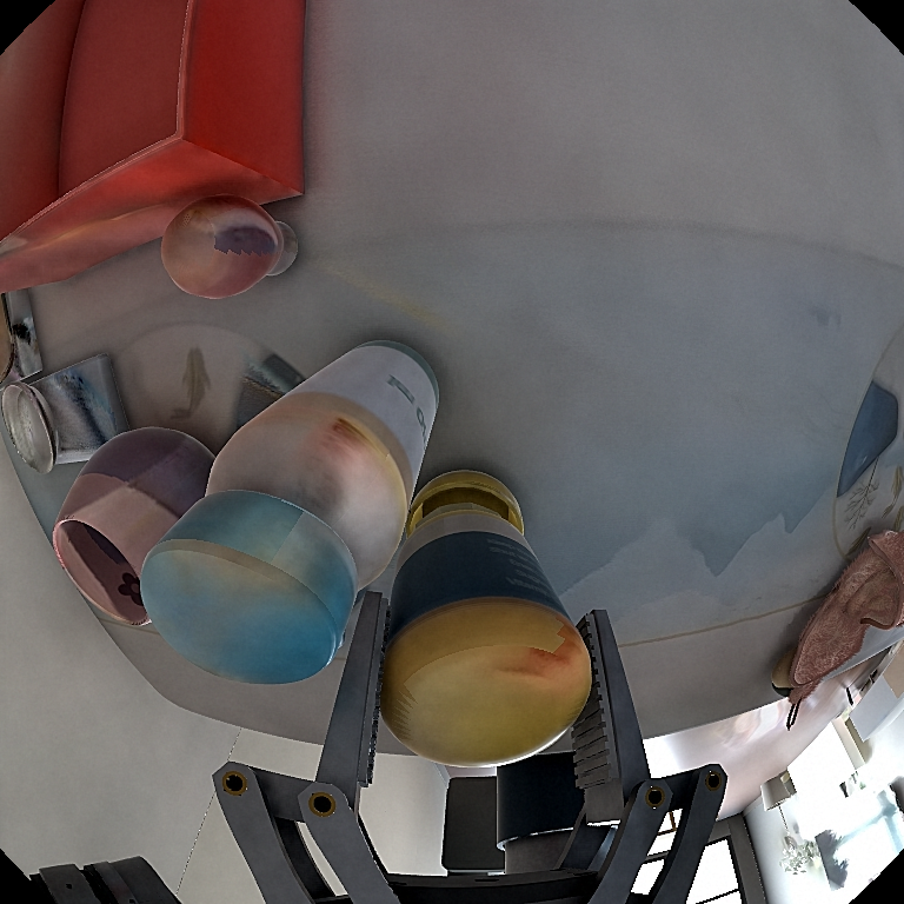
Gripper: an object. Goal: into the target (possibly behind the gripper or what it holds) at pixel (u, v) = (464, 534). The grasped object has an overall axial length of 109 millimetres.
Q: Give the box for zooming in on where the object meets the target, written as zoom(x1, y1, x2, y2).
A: zoom(200, 380, 690, 870)
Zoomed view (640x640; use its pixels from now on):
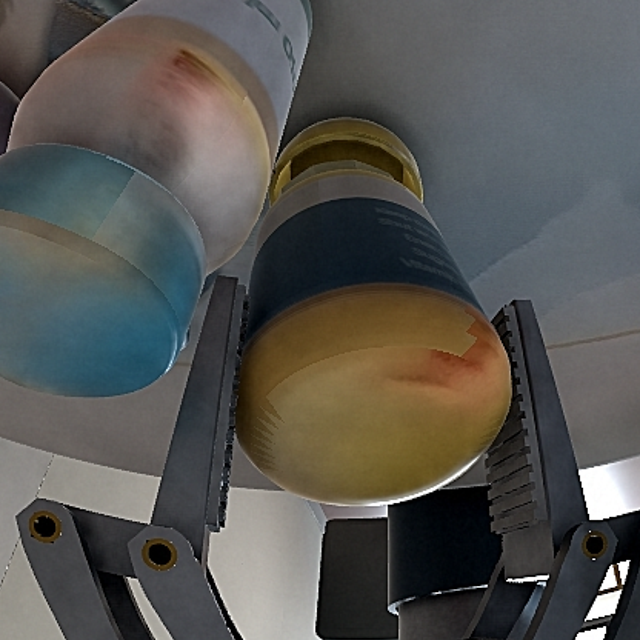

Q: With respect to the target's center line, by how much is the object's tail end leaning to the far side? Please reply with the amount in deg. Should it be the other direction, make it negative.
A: -12.7

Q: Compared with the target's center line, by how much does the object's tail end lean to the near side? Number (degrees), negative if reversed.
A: 12.7

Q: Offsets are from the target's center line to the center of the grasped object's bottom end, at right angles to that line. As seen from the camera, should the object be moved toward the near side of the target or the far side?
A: near

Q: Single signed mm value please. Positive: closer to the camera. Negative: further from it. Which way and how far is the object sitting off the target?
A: -2.3

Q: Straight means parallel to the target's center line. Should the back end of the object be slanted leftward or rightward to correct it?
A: It should be slanted leftward.
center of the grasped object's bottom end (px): (341, 226)
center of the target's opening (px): (345, 201)
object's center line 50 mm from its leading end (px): (353, 299)
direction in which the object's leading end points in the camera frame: [-0.05, -0.20, 0.98]
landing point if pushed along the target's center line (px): (342, 206)
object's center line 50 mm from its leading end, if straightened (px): (335, 325)
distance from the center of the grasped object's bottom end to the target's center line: 2.5 mm
